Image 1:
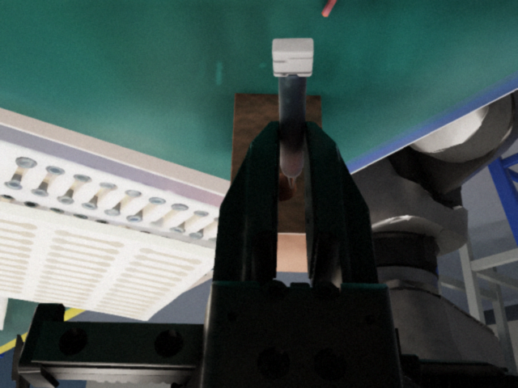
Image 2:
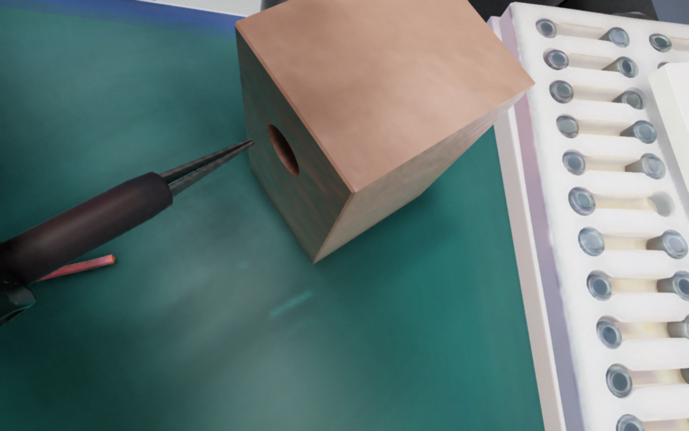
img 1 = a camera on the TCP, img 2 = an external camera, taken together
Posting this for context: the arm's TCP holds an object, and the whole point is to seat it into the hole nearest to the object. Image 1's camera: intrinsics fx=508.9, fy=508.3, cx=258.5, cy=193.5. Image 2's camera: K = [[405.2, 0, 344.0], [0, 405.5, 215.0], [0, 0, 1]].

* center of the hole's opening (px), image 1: (280, 187)
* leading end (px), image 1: (291, 187)
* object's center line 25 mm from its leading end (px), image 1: (291, 166)
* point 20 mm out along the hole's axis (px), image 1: (283, 164)
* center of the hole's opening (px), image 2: (283, 150)
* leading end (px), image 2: (252, 141)
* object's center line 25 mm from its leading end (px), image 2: (153, 192)
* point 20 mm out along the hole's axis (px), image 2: (209, 190)
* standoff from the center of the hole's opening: 6 mm
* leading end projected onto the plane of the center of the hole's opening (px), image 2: (273, 130)
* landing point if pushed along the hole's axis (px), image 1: (290, 193)

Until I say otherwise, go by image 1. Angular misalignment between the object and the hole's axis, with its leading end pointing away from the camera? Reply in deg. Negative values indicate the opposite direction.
9

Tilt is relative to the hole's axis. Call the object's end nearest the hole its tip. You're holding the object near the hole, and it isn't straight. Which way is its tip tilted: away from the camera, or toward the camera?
away

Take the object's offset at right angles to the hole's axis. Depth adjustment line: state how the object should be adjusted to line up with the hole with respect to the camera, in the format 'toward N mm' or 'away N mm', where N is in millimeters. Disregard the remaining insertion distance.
away 3 mm

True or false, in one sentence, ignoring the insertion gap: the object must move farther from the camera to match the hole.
True, it must move farther from the camera.

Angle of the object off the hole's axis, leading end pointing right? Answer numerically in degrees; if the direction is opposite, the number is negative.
3

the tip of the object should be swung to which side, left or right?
left
